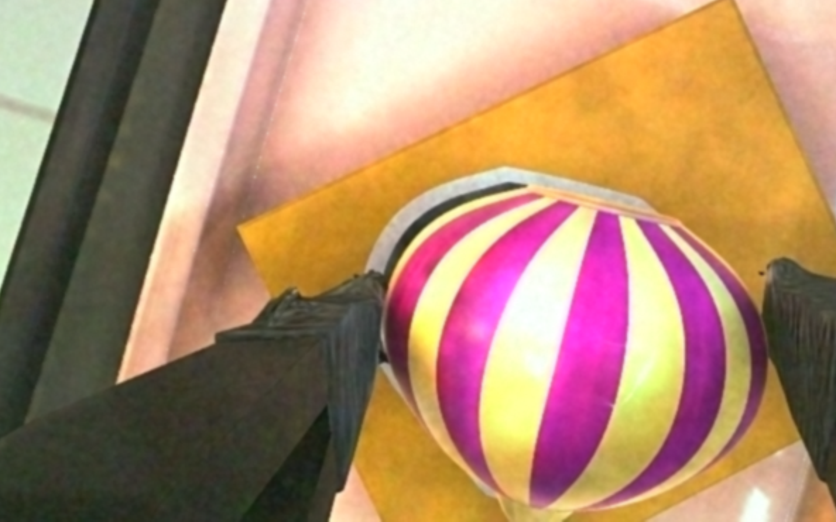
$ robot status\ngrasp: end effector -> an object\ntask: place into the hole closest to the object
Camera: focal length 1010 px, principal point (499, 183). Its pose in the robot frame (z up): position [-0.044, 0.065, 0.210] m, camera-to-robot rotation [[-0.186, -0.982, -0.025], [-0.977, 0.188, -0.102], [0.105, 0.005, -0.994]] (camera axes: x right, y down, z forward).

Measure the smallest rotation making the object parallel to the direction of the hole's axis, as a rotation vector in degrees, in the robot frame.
[7, 1, 0]
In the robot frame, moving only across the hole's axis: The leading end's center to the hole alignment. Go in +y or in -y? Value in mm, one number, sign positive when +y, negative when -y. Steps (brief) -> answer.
Move right ≈ -0.3 mm, along [-0.19, -0.98, 0.00]
Move down in the image ≈ 0.3 mm, along [-0.98, 0.19, 0.00]
y: -0.3 × -0.98 + 0.3 × 0.19 = 0.4 mm
=> 0.4
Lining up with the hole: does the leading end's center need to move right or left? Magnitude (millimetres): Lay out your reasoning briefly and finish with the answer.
Leading end at (570, 340), hole at (543, 319)
Gap along the axis ≈ 25.5 mm
Pushed straight in, it lands at (545, 317)
Its miss has a component of 1.9 px right
Scale that way ≈ 5.63 px/mm
Offset = 1.9 / 5.63 = 0.3 mm
=> 0.3 mm left
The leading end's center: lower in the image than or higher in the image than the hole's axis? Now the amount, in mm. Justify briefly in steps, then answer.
Leading end at (570, 340), hole at (543, 319)
Gap along the axis ≈ 25.5 mm
Pushed straight in, it lands at (545, 317)
Its miss has a component of 1.8 px up in the image
Scale that way ≈ 5.68 px/mm
Offset = 1.8 / 5.68 = 0.3 mm
=> 0.3 mm higher
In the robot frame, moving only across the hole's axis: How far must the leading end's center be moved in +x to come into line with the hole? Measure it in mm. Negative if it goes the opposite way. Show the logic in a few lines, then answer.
Move right ≈ -0.3 mm, along [-0.19, -0.98, 0.00]
Move down in the image ≈ 0.3 mm, along [-0.98, 0.19, 0.00]
x: -0.3 × -0.19 + 0.3 × -0.98 = -0.2 mm
=> -0.2
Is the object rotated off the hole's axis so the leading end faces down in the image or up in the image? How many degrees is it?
3° up
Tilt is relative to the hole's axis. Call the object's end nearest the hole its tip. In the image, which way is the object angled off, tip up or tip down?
Tip up
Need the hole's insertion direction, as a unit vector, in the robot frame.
[0.00, 0.00, -1.00]
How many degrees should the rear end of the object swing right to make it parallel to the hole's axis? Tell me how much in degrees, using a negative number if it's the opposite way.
7
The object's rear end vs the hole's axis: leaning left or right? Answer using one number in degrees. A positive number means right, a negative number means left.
-7
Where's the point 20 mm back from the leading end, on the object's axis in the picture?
(579, 371)
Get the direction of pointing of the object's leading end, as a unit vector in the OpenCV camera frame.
[0.01, -0.05, 1.00]
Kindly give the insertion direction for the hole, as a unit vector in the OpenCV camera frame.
[-0.10, -0.01, 0.99]
